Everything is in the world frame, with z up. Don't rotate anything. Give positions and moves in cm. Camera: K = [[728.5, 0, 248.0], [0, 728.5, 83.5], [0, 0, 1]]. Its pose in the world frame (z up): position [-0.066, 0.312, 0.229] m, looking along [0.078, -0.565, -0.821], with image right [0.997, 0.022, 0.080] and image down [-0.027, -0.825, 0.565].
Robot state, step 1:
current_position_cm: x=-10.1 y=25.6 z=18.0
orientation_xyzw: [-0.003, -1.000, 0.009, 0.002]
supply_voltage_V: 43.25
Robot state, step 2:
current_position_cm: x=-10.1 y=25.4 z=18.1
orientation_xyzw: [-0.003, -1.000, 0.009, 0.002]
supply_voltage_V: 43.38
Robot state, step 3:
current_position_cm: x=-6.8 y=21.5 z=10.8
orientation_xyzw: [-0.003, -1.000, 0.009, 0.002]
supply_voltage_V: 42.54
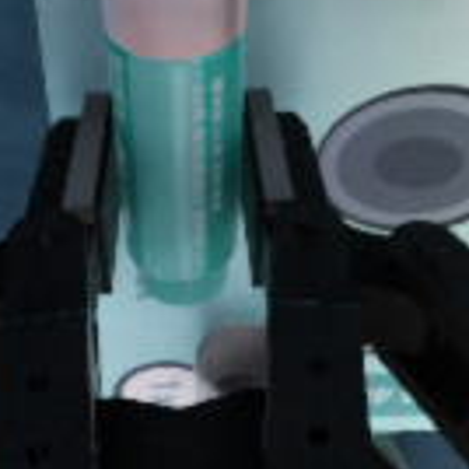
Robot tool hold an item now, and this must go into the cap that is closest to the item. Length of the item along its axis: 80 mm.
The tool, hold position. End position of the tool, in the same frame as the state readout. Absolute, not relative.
x=-6.8 y=21.5 z=10.8
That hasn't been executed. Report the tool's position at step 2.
x=-10.1 y=25.4 z=18.1
